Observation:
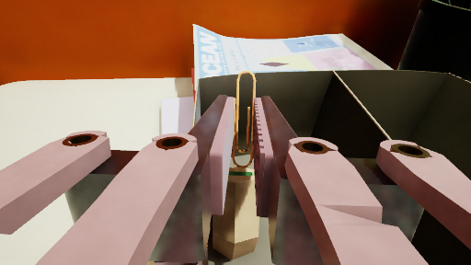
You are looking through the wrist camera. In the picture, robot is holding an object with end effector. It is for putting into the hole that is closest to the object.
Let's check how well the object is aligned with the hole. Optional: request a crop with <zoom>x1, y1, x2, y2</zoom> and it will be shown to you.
<zoom>200, 60, 320, 180</zoom>
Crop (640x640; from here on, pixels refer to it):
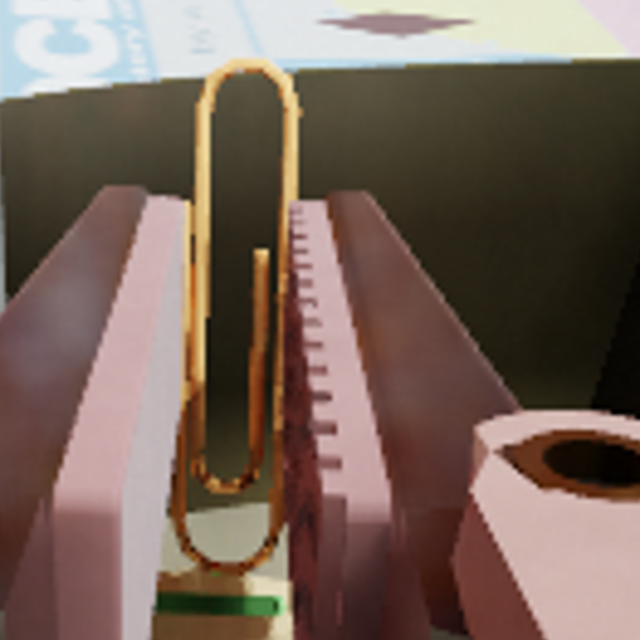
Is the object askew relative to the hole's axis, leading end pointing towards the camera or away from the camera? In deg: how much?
away, 3°
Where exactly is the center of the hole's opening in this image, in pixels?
[199, 603]
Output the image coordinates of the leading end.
[225, 575]
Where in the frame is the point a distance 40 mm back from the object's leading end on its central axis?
[237, 141]
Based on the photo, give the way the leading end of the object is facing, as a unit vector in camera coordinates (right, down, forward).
[-0.02, 0.98, 0.19]
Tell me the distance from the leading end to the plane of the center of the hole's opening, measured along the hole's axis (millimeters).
3.6 mm
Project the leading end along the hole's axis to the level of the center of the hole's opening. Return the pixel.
[225, 611]
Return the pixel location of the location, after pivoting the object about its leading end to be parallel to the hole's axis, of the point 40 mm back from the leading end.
[234, 141]
